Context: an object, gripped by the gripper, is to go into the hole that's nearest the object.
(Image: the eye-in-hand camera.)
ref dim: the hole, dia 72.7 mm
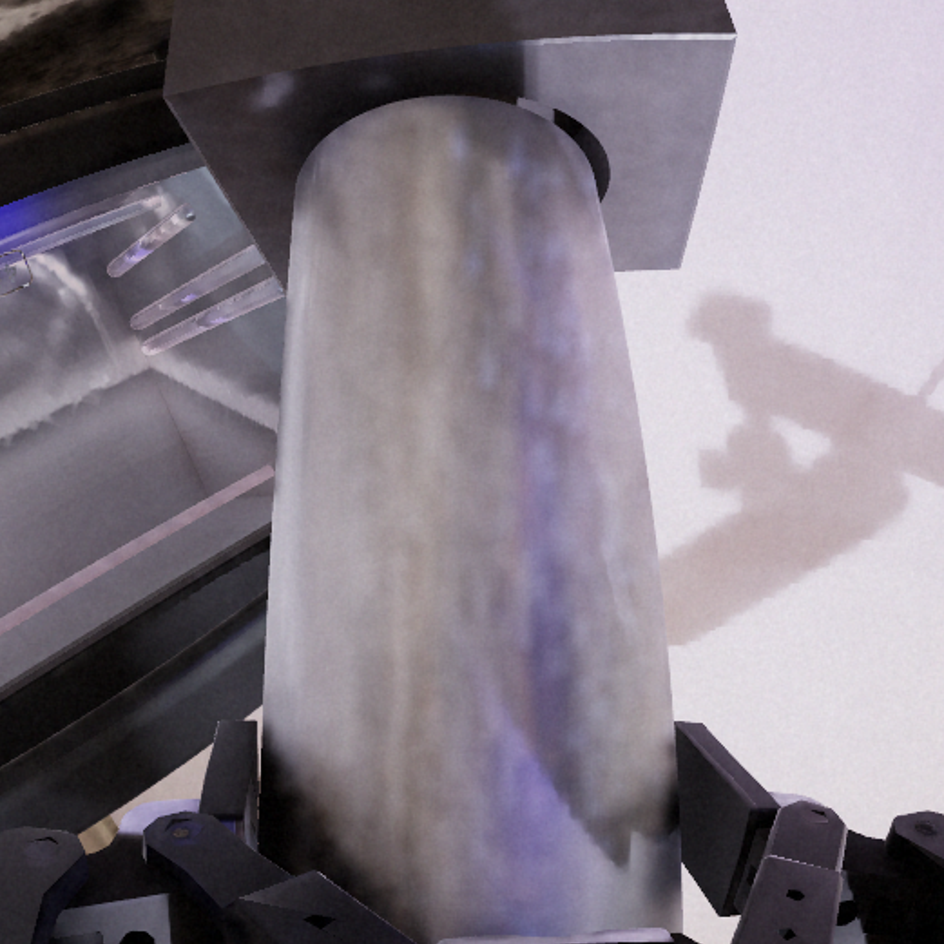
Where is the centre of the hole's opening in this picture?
[463, 187]
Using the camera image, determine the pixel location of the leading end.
[445, 198]
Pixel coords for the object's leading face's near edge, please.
[433, 92]
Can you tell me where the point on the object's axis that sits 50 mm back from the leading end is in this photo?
[456, 381]
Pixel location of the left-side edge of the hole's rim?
[318, 201]
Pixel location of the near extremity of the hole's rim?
[455, 93]
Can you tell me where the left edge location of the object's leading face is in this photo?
[298, 211]
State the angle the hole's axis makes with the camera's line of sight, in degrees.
55 deg
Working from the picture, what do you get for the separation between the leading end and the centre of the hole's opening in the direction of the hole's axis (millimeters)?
8.1 mm
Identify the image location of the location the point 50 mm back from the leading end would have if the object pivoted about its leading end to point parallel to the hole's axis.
[460, 390]
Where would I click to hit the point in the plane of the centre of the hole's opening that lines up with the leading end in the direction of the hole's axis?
[443, 171]
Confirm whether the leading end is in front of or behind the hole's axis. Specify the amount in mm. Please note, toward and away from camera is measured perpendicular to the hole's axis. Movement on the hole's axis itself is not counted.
in front, 7.5 mm
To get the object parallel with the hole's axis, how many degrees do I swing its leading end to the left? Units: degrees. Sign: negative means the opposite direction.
+1
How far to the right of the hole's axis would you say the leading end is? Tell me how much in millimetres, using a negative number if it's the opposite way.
-4.6
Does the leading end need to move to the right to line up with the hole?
yes
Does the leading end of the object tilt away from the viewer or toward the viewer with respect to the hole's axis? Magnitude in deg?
away, 5 deg
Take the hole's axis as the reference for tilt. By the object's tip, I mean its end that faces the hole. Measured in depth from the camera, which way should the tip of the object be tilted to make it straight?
Toward the camera
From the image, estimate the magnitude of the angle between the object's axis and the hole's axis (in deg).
5 deg
